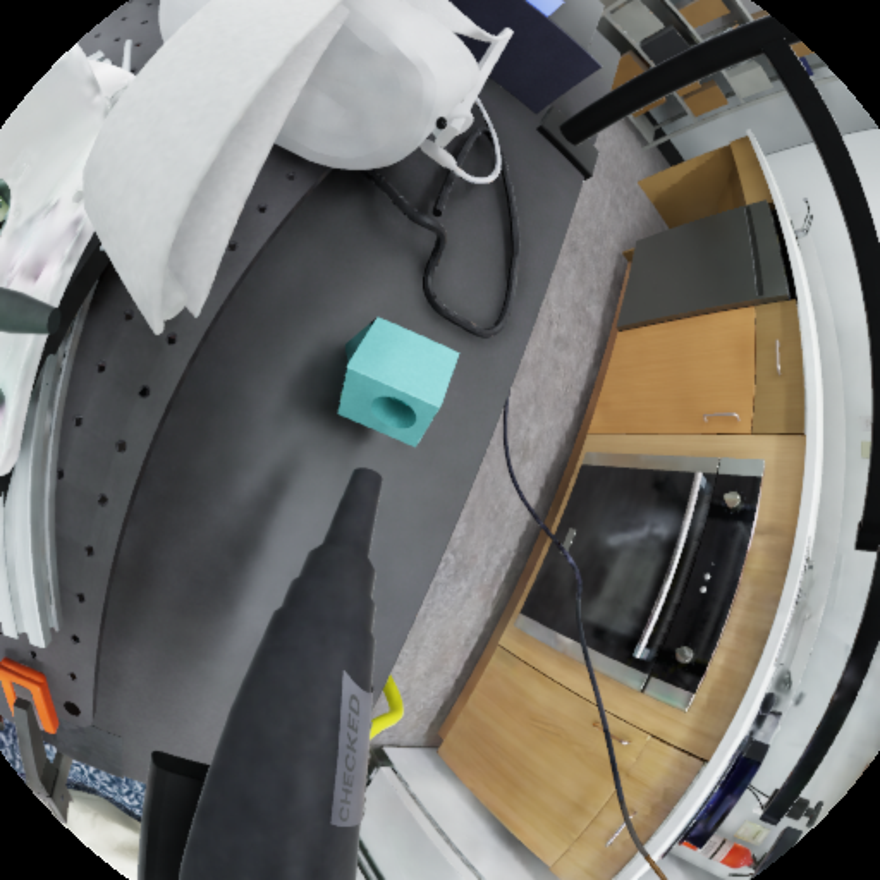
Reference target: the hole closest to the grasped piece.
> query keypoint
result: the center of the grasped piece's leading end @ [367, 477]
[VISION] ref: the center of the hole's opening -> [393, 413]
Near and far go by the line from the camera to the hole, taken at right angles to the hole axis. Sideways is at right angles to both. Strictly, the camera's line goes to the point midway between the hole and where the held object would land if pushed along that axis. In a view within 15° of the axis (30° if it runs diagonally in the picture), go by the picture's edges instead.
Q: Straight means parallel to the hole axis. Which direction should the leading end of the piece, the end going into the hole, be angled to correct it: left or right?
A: right
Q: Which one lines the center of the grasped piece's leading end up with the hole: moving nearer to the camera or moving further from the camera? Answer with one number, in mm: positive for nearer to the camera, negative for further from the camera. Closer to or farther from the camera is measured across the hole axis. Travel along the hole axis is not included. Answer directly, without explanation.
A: -4.3
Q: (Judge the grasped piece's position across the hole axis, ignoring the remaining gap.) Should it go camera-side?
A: No.
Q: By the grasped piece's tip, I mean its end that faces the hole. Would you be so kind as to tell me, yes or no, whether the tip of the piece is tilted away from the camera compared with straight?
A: Yes
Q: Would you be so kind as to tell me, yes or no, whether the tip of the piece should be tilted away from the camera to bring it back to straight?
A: No
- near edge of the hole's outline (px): [399, 399]
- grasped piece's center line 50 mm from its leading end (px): [323, 636]
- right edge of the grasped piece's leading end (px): [382, 482]
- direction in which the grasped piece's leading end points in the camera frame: [0.14, -0.77, 0.62]
